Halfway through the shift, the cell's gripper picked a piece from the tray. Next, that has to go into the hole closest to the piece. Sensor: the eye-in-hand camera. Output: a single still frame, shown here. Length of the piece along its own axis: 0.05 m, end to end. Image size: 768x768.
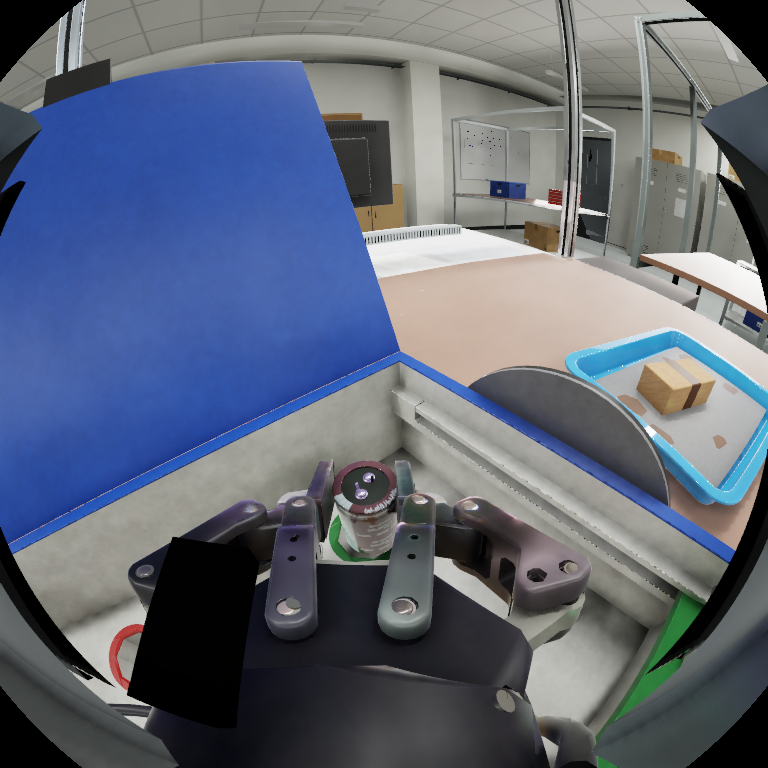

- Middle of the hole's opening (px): (366, 533)
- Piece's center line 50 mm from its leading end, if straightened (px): (363, 476)
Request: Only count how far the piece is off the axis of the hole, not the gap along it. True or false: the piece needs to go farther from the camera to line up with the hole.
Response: True
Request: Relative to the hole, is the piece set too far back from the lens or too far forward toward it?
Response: Too far forward toward the lens, 3.7 mm.
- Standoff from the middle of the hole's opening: 6.4 mm
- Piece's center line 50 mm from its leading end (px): (364, 479)
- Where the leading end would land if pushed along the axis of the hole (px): (373, 537)
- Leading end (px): (372, 531)
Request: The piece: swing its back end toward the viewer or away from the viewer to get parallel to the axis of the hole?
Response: Away
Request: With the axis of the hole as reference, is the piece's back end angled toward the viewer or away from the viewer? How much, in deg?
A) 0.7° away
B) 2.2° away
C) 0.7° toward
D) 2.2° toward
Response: D
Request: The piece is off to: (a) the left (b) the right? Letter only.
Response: b
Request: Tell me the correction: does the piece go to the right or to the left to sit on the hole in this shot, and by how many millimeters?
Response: To the left, 3.7 millimeters
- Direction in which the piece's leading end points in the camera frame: [0.05, 0.80, 0.60]
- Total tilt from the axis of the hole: 2.3°
